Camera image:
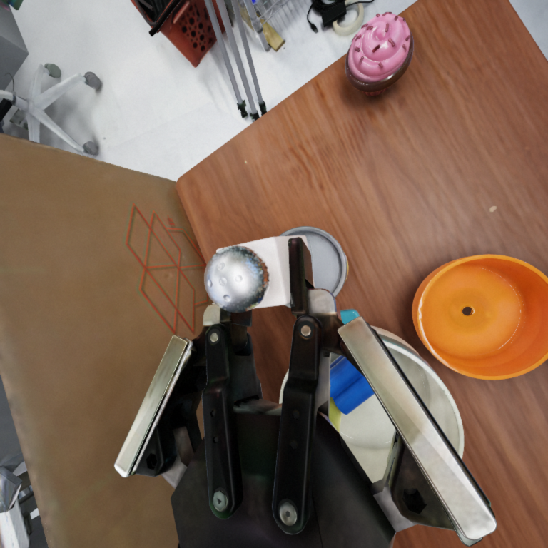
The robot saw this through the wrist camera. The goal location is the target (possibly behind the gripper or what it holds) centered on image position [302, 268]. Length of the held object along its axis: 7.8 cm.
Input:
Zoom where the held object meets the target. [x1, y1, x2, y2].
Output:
[180, 170, 370, 360]
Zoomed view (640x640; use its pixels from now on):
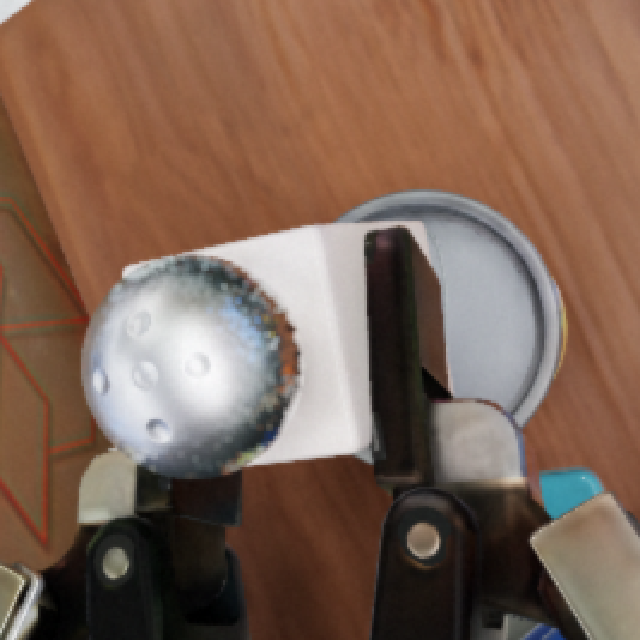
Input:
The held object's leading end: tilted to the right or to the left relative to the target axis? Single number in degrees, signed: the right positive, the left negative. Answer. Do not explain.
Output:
-1
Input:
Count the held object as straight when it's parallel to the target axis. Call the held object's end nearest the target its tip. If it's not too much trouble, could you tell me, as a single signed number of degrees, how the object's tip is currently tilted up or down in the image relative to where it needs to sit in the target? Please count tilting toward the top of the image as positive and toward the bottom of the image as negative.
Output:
+3°
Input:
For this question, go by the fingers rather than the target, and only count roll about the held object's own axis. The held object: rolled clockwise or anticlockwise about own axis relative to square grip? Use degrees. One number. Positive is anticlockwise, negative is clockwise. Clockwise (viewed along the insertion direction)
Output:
0
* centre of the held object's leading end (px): (352, 327)
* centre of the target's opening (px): (411, 332)
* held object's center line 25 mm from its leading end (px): (311, 337)
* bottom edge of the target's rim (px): (411, 459)
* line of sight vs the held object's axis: 16 degrees
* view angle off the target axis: 13 degrees
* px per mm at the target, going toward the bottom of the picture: 4.3
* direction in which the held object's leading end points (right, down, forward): [0.32, -0.09, 0.94]
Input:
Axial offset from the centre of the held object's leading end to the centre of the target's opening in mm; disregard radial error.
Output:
Unclear from nearly end-on: probably 22 to 42 mm. A look from the side would help.
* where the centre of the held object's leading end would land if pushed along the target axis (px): (396, 327)
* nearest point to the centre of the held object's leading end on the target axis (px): (371, 334)
